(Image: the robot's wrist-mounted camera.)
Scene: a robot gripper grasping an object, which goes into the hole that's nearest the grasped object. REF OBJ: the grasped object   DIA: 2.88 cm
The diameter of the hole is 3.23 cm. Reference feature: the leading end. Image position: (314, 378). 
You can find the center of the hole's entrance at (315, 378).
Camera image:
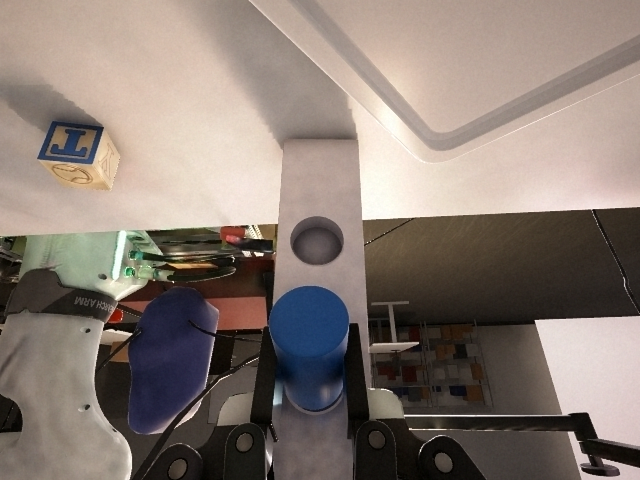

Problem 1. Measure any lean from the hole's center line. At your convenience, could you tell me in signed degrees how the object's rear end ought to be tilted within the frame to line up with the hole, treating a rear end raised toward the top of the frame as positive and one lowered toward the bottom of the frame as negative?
-20°
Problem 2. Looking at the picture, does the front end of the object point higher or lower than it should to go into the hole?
lower
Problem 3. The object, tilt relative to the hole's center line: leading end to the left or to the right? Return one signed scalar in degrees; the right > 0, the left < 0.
+1
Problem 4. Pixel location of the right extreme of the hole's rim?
(347, 378)
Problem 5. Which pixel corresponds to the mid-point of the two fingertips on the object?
(312, 336)
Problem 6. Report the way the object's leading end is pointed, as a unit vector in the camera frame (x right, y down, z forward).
[0.02, 0.69, 0.72]
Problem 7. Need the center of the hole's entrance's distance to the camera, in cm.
17.5 cm
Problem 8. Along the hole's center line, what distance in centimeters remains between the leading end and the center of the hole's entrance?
Hard to tell from nearly end-on: roughly 0.00 to 1.50 cm. A look from the side would help.
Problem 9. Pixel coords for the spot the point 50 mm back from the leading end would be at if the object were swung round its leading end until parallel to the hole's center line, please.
(311, 378)
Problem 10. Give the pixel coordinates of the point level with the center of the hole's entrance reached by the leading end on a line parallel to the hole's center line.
(314, 378)
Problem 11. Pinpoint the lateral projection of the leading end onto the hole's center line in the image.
(315, 378)
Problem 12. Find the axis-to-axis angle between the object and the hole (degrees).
20°
